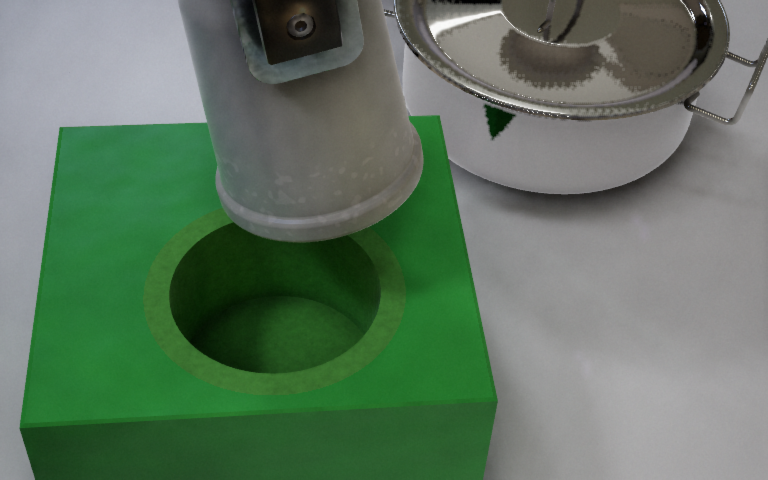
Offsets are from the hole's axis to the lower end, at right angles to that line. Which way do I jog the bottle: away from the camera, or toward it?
toward
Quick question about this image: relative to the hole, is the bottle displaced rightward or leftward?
It's displaced rightward.
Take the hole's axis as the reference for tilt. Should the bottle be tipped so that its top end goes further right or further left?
right
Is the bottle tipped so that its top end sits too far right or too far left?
left
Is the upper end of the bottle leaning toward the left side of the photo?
Yes
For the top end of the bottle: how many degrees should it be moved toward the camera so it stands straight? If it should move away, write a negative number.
+6°
